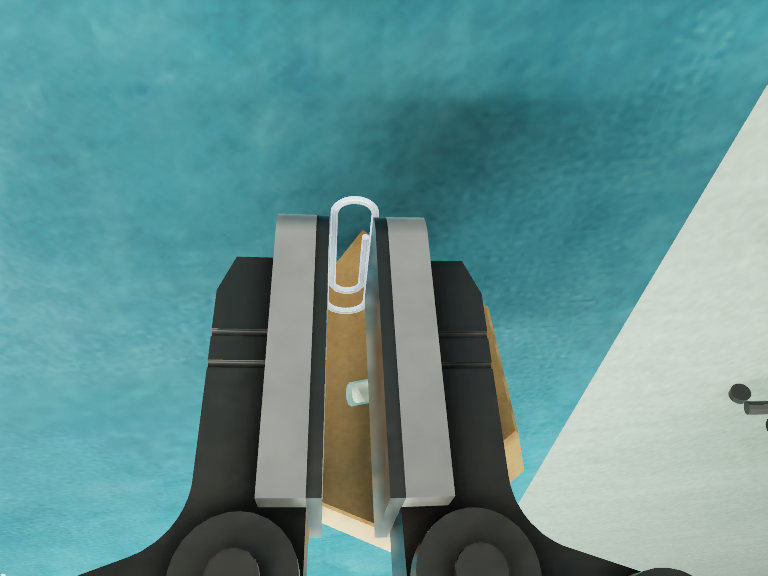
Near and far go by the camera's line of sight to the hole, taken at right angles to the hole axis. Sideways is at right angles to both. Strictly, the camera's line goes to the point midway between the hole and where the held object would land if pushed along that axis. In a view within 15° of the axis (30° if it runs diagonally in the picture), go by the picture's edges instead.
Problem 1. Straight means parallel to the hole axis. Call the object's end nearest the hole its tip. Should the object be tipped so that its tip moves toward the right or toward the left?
Its tip should move toward the right.

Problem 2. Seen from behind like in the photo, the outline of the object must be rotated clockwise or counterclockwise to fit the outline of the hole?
counterclockwise

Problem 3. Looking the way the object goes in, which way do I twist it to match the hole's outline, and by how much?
Counterclockwise, 5°

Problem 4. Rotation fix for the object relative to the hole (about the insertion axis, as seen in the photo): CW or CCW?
CCW

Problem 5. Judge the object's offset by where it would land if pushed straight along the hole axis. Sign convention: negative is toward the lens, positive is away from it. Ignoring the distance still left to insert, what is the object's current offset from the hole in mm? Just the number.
1.9

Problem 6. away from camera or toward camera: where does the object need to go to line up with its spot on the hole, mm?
toward camera, 1.9 mm

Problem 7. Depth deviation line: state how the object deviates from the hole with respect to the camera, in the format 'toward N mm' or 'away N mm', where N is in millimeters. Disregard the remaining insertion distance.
away 1.9 mm

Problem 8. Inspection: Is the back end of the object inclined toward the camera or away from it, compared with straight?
The back end is inclined 9° toward the camera.
